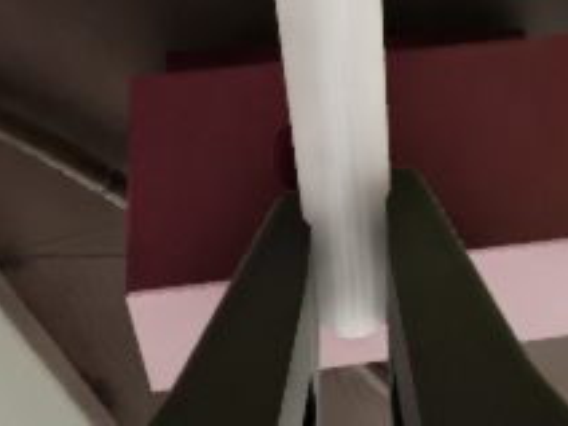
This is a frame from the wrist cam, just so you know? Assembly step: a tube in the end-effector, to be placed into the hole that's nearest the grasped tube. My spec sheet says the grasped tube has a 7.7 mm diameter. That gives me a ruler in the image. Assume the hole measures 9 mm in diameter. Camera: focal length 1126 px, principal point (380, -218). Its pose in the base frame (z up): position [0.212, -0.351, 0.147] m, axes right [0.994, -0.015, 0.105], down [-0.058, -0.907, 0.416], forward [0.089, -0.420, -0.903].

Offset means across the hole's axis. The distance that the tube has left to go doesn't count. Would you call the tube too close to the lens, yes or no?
Yes
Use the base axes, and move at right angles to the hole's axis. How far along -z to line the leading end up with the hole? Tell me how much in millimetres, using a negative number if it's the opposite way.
17
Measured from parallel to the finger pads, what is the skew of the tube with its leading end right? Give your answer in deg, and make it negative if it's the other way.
1
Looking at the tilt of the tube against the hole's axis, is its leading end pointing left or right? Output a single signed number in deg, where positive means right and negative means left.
5
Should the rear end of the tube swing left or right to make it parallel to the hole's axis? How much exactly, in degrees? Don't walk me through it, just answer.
5° right
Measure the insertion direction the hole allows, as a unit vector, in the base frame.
[-0.03, -0.93, -0.36]
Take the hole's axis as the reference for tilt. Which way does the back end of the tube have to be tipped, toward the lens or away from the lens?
Toward the lens
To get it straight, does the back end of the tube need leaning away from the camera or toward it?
Toward the camera
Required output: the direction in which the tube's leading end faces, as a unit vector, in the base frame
[0.04, -0.98, -0.19]
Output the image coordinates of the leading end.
(354, 298)
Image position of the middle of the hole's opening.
(311, 155)
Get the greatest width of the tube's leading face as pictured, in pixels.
82
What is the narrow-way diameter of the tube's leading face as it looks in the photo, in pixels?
77
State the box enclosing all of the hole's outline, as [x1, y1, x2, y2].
[270, 116, 352, 195]
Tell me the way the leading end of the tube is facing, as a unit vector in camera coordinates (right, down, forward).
[0.03, 0.81, 0.59]
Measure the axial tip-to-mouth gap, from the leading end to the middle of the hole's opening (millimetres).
6
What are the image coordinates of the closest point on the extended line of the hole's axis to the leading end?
(312, 128)
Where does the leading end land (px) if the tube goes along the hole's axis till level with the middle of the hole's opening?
(352, 321)
